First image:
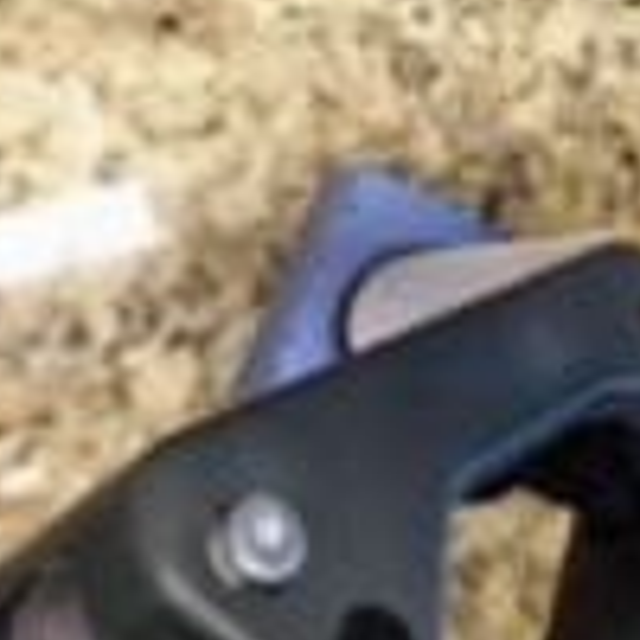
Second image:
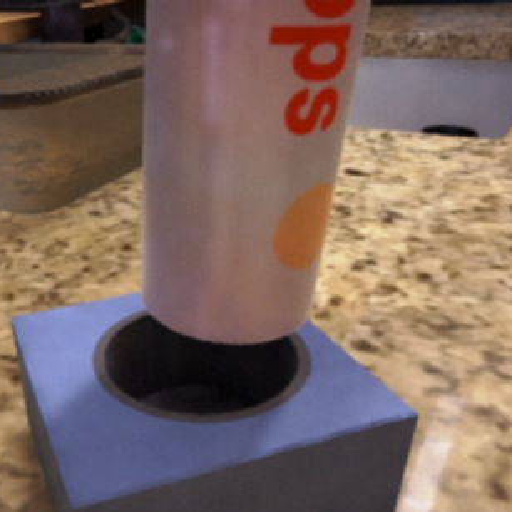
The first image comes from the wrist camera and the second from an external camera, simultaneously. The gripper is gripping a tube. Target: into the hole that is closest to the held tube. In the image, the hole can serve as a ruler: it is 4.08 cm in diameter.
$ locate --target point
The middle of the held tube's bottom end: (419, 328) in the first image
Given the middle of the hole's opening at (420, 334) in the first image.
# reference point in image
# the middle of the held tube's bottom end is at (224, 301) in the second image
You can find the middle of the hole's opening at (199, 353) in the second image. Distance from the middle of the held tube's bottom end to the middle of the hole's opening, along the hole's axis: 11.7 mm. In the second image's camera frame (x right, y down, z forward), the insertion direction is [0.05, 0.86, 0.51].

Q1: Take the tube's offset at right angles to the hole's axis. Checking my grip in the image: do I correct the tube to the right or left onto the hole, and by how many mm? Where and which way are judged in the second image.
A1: Left, 4.8 mm
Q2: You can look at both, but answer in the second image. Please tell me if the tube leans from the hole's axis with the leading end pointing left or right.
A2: Left
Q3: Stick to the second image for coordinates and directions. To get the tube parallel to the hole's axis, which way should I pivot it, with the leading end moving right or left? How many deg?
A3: 4 deg right
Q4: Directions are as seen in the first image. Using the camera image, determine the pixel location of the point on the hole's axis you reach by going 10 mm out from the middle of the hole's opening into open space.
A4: (435, 337)
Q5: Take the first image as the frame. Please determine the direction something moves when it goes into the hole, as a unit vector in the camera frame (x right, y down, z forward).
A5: [-0.46, 0.02, 0.89]
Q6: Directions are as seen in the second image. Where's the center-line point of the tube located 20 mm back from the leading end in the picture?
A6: (235, 208)
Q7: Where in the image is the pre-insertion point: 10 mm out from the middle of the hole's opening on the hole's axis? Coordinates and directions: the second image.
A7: (200, 312)
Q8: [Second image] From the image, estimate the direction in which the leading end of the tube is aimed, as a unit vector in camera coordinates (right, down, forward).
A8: [-0.01, 0.85, 0.53]
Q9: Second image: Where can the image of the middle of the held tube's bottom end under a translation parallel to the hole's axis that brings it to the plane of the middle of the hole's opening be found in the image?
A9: (222, 348)
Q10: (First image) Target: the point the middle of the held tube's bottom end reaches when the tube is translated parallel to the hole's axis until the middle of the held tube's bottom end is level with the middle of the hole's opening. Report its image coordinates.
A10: (402, 325)
